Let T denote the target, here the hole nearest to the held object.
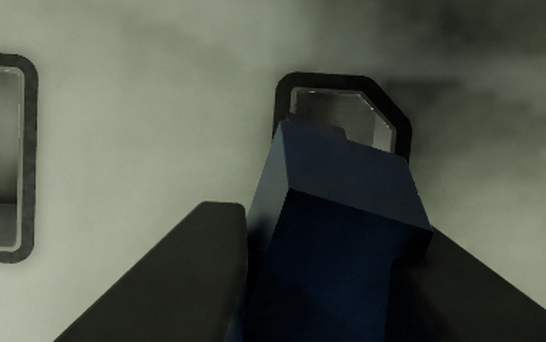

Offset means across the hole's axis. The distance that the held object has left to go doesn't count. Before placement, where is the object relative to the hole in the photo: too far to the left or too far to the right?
It's too far to the left.
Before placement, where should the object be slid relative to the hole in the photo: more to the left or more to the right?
It should be slid more to the right.
